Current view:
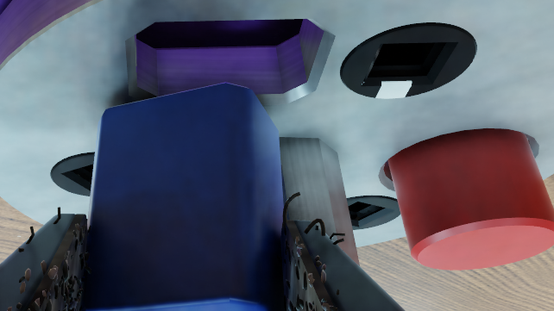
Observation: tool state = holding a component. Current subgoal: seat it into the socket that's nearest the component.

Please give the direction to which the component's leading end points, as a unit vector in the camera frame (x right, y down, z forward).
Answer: [0.04, -0.82, 0.58]
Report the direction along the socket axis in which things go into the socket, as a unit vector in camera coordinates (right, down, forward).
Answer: [-0.04, -0.82, 0.56]
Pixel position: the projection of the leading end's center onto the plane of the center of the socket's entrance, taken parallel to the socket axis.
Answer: (187, 107)
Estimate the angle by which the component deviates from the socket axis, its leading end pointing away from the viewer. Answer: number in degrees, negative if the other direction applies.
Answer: 1
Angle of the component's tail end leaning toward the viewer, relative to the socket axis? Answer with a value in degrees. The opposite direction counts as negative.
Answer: 1
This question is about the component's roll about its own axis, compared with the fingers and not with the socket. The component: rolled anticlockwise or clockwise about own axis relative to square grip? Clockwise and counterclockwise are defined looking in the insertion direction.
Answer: anticlockwise
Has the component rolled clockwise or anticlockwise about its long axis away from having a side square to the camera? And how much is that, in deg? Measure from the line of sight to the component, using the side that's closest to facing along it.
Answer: 24 degrees anticlockwise
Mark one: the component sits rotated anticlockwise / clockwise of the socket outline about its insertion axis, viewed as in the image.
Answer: anticlockwise
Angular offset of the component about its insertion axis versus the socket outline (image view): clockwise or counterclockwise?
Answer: counterclockwise
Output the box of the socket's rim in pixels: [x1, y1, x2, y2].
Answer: [129, 21, 328, 105]
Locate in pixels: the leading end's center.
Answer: (188, 121)
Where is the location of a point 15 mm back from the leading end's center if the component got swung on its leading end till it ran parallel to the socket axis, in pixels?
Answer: (193, 208)
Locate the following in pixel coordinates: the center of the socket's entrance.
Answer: (226, 67)
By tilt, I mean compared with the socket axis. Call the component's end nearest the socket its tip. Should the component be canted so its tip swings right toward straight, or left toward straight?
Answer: Left
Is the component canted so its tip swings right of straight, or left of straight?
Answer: Right
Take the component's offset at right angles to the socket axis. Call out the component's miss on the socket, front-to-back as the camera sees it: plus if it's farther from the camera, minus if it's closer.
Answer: +11.0 mm
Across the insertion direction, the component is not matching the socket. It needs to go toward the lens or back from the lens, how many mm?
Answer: Toward the lens, 11.0 mm.
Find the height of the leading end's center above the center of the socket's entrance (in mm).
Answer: 2.5
